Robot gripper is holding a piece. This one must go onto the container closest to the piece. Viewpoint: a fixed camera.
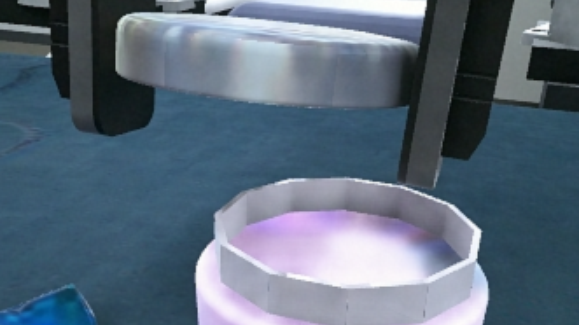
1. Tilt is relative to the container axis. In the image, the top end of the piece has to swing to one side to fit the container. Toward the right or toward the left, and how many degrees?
Toward the left, 3.0°

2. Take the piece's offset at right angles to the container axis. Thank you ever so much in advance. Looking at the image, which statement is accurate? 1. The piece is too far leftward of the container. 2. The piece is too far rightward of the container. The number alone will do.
1

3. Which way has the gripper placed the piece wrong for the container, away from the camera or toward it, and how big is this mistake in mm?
Away from the camera, 11 mm.

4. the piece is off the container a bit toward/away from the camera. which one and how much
away, 11 mm

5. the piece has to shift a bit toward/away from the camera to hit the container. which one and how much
toward, 11 mm

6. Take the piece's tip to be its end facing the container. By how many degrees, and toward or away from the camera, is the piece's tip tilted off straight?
5.4 degrees, toward the camera.

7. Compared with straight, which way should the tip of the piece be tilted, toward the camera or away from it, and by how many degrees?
Away from the camera, 5.4°
